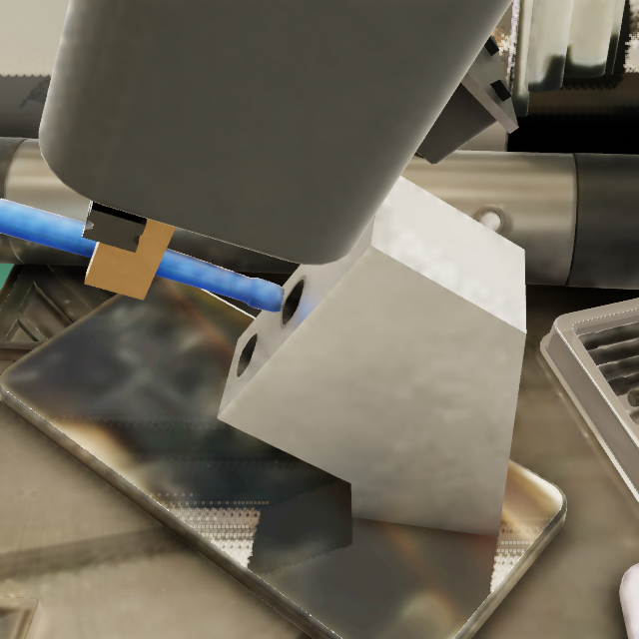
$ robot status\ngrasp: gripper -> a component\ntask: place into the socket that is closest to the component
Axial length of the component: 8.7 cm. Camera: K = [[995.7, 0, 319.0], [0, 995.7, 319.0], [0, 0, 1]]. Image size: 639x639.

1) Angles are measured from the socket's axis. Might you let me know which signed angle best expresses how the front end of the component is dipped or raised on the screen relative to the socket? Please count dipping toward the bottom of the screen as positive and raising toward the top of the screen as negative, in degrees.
-10.8°
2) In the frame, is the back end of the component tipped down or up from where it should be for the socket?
down
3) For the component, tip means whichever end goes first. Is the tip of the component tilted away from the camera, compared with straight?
Yes
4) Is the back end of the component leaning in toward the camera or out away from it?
toward
